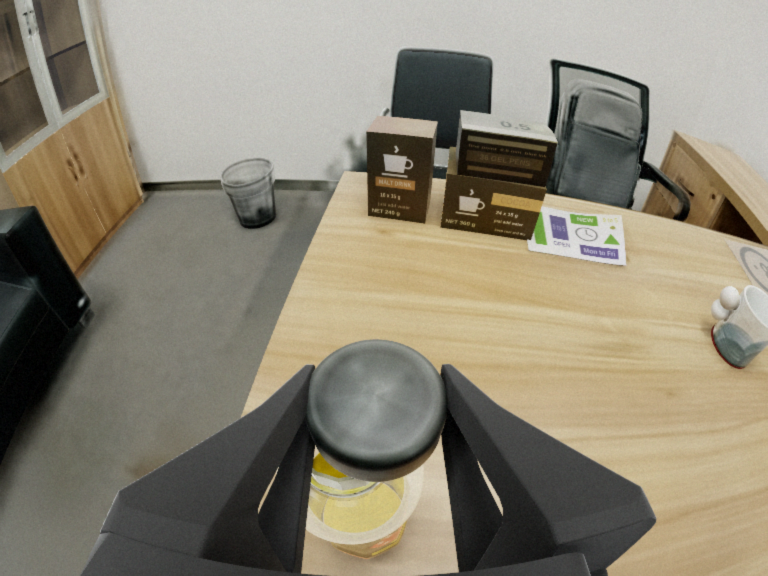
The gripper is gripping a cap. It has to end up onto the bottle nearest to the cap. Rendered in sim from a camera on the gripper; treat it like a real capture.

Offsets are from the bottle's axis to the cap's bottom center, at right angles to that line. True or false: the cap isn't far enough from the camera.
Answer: True
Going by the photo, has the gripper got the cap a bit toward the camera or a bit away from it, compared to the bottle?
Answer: A bit toward the camera, 3.6 mm.
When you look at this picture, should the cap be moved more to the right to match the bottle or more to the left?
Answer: left
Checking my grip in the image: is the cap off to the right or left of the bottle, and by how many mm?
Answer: Right, 12.4 mm
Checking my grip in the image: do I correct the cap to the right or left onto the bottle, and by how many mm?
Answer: Left, 12.4 mm
